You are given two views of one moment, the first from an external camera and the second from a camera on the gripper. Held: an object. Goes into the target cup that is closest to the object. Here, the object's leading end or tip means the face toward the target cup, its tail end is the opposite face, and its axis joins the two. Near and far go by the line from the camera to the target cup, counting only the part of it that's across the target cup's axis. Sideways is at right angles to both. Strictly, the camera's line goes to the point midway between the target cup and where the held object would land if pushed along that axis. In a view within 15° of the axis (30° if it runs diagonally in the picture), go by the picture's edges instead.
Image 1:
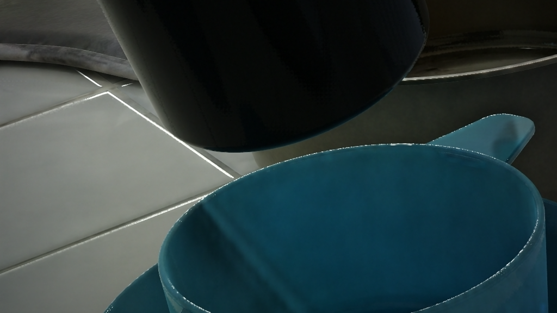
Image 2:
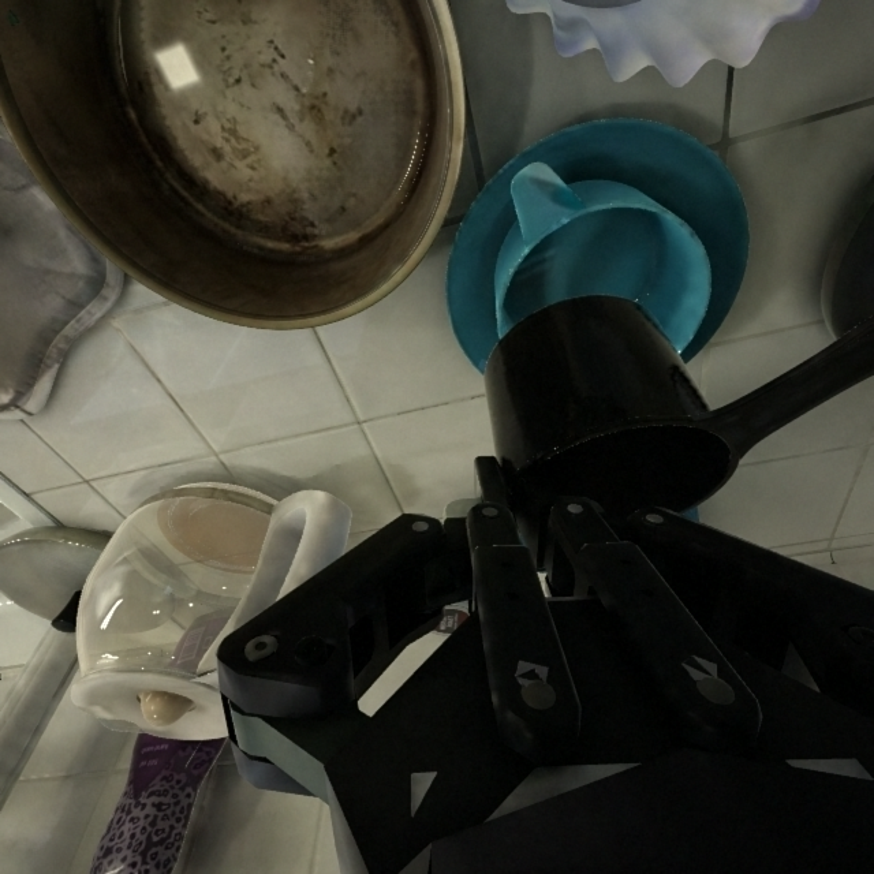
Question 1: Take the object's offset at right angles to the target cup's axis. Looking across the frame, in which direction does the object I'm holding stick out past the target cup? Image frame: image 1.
To the left.

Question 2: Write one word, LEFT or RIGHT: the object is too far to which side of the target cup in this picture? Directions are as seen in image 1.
LEFT

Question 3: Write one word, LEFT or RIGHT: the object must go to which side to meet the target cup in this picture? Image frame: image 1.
RIGHT

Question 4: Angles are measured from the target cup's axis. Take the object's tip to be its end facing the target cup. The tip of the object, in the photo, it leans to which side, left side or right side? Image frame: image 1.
right

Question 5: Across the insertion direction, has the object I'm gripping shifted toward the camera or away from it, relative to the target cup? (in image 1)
It has shifted away from the camera.

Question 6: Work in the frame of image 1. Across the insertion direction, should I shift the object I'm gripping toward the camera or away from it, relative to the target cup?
I should shift it toward the camera.

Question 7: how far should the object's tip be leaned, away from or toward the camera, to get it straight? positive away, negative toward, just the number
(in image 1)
-8°

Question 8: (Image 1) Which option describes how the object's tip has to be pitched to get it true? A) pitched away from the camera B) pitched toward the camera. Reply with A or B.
B

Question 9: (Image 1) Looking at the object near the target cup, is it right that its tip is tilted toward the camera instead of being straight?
No
